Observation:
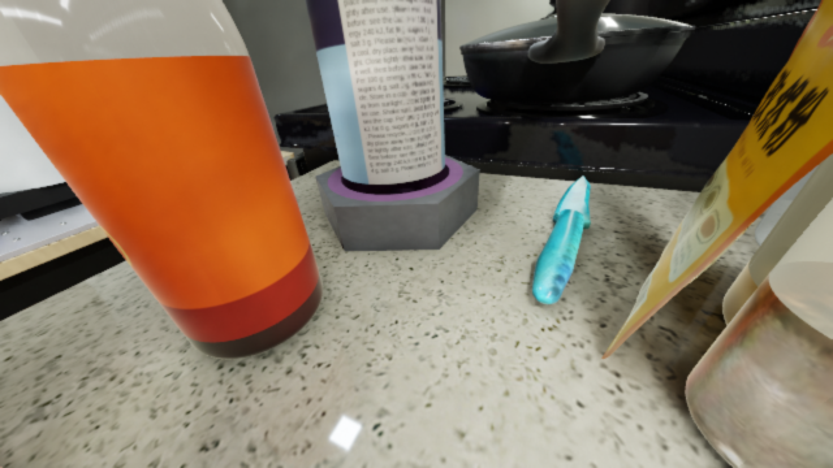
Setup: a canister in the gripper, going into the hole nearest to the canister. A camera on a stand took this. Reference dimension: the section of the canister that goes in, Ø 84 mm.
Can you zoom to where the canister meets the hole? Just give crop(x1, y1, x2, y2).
crop(260, 0, 560, 300)
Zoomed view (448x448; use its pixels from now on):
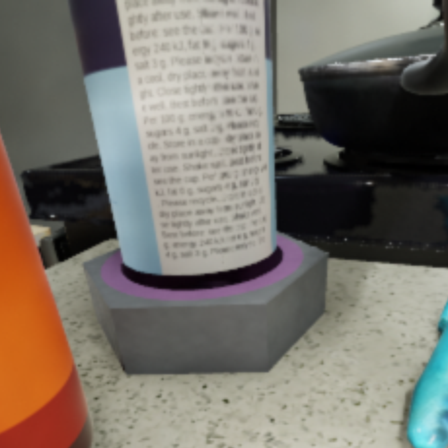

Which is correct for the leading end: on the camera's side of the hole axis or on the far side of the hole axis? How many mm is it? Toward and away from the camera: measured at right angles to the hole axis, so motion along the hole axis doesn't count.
Can't tell exactly from this view: probably between 3.0 mm to the camera's side and 10.0 mm to the far side. A closer look or another angle would help.

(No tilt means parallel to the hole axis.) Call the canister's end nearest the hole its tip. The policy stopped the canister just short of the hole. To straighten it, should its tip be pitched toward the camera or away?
Its tip should be pitched away from the camera.

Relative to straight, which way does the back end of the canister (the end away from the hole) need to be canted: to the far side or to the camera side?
Camera side

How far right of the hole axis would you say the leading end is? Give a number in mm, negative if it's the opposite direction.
-0.9

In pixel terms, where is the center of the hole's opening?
(202, 257)

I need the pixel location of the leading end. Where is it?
(200, 249)

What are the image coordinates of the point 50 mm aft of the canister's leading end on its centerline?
(189, 149)

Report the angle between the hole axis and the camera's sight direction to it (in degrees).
71 deg

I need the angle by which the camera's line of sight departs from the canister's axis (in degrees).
74 deg

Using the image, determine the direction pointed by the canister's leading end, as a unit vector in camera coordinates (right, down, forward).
[0.07, 0.87, 0.49]

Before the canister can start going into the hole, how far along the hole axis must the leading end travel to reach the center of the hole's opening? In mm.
4.1 mm
